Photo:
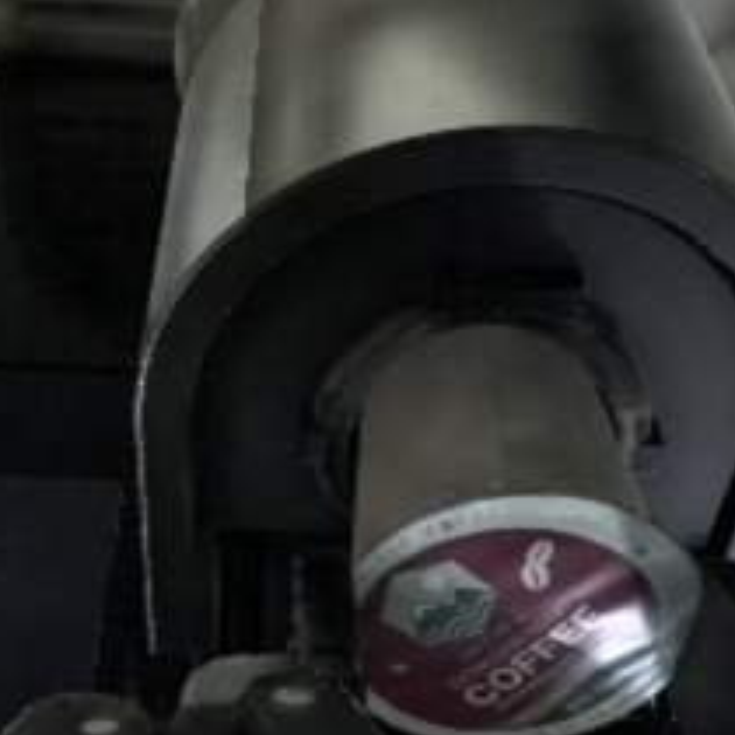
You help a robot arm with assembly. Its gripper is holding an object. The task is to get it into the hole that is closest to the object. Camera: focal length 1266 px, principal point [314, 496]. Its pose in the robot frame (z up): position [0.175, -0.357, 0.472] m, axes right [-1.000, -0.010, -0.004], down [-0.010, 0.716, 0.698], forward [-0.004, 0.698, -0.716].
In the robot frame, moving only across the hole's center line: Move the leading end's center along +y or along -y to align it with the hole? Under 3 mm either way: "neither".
+y

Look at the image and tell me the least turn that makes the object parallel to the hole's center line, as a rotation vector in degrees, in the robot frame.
[-2, 1, 0]

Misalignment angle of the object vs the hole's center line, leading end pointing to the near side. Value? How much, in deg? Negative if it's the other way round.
-1.6

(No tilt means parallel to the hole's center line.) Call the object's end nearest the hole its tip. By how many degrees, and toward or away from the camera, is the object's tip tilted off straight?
1.6 degrees, away from the camera.

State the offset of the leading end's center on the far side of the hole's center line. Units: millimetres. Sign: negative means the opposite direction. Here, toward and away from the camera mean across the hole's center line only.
-14.1

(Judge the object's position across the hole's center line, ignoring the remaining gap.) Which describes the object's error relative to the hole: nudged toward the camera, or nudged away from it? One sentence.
It's nudged toward the camera.

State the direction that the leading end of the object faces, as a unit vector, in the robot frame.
[0.01, 0.03, -1.00]

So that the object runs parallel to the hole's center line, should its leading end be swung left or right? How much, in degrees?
Right, 1.0°

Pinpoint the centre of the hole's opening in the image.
[481, 456]

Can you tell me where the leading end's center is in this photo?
[478, 419]

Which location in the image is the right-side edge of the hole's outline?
[619, 437]

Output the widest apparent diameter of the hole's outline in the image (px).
274 px

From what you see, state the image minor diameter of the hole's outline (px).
199 px

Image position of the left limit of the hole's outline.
[347, 474]

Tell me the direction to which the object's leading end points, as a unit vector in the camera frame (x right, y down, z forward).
[-0.01, -0.68, 0.74]

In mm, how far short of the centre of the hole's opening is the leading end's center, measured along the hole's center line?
6.7 mm

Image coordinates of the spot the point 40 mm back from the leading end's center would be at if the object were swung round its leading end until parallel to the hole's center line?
[504, 612]

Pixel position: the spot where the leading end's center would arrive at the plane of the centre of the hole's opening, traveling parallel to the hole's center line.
[474, 392]

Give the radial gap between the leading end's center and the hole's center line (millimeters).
14.1 mm
